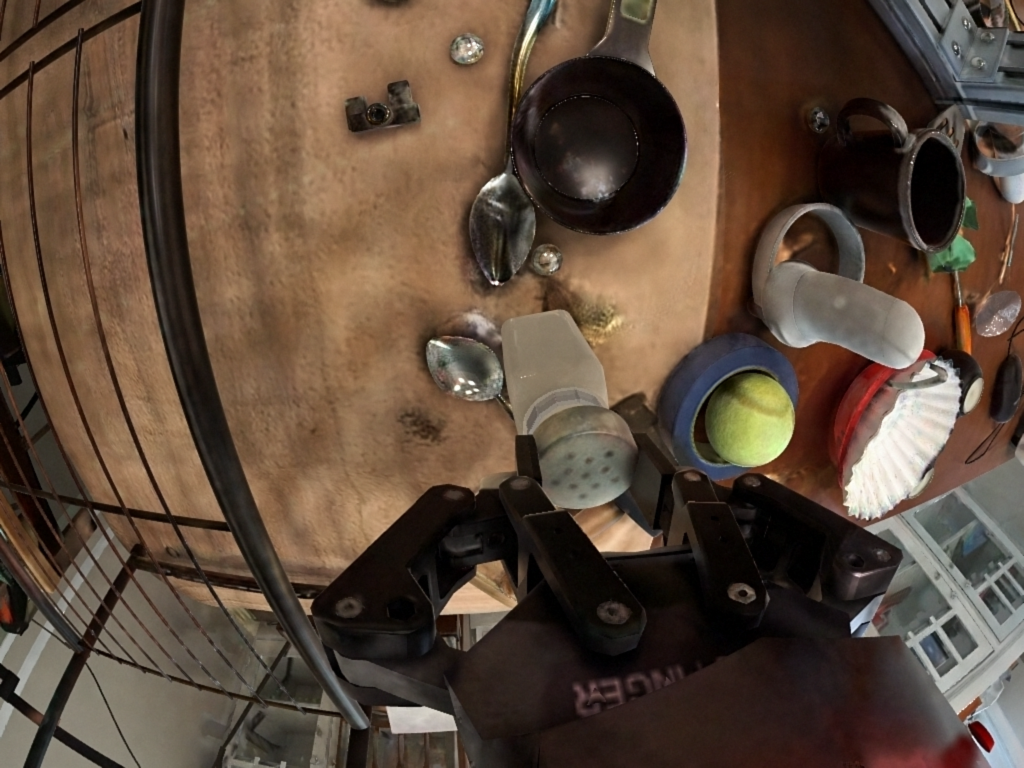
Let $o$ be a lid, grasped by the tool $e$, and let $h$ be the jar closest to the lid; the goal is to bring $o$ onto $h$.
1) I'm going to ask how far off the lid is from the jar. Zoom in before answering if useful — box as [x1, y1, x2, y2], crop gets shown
[460, 360, 630, 530]
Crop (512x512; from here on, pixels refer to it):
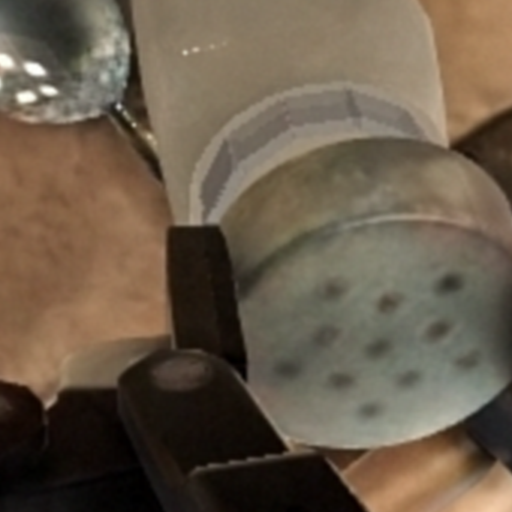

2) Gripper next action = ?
Swing the lid's back end 3° to the right and 4° toward the viewer, pivoting on its leading end. Move the lid 2.0 mm to the left and 1.8 mm away from the viewer. Then push it straight on.

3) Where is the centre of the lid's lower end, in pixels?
(359, 260)

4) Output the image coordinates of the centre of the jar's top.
(333, 231)

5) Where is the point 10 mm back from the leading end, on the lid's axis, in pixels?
(372, 311)

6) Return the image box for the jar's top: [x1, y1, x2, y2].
[206, 119, 457, 332]

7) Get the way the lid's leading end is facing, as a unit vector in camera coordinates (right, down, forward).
[-0.05, -0.53, 0.85]

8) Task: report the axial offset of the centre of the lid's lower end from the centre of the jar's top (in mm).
10.3

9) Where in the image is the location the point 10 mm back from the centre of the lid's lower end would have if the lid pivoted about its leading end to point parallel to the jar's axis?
(375, 305)

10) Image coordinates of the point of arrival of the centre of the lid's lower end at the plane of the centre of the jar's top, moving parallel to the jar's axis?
(344, 216)
